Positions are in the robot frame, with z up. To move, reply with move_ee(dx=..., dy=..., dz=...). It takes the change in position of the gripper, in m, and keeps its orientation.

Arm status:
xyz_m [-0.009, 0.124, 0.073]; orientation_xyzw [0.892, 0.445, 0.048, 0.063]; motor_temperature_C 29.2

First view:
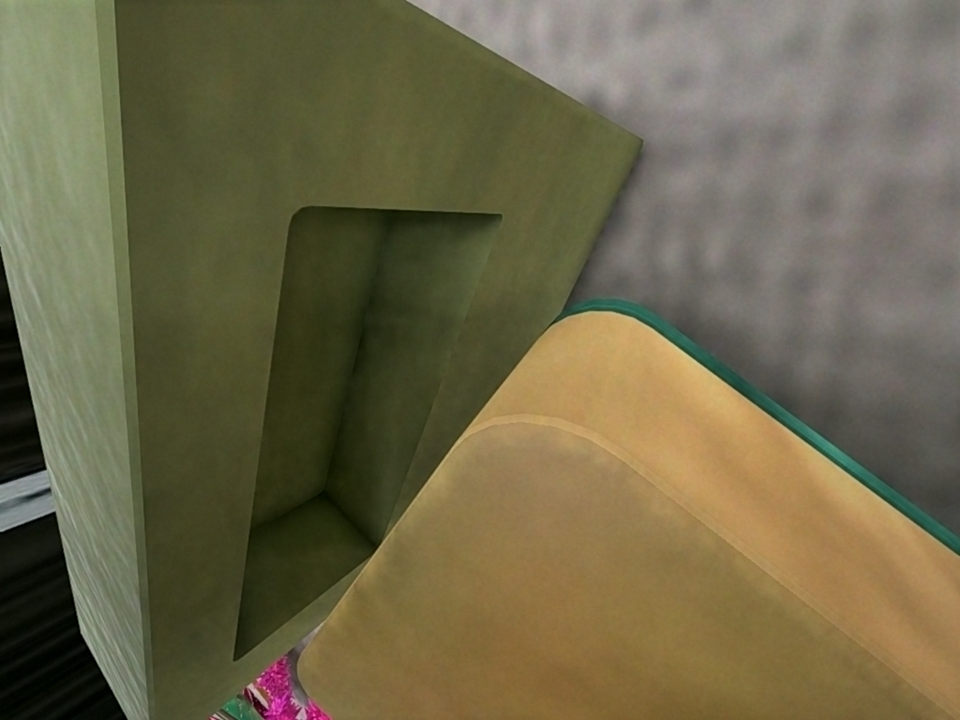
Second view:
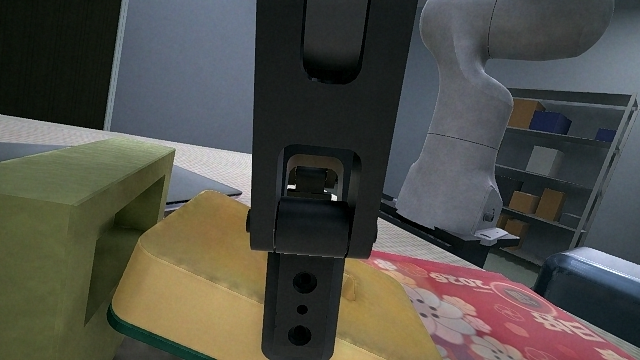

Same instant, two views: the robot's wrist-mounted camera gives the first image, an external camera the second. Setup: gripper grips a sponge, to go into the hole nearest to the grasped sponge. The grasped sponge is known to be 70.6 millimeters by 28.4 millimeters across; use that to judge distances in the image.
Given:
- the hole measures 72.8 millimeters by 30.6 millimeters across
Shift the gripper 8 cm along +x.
move_ee(dx=0.080, dy=0.000, dz=0.000)
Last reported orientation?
[0.892, 0.445, 0.048, 0.063]
